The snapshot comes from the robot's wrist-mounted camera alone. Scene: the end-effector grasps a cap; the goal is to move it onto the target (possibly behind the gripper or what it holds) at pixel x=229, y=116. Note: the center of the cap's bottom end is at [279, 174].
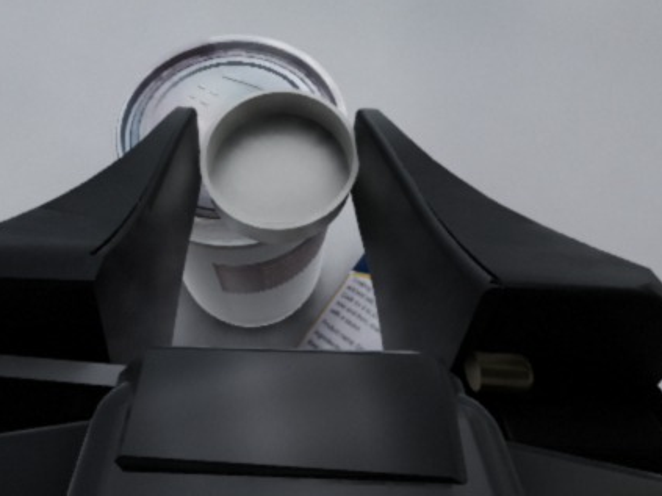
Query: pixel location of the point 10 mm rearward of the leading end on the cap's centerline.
[279, 153]
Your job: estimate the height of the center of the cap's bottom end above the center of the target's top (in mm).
8 mm
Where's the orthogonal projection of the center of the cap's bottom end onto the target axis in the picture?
[226, 99]
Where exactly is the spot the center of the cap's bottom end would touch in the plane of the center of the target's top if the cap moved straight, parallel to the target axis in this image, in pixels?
[279, 188]
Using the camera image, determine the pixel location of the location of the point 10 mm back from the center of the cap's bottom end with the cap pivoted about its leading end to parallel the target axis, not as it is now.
[279, 153]
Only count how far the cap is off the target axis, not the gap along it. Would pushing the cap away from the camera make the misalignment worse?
No
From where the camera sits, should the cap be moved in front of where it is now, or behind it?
behind
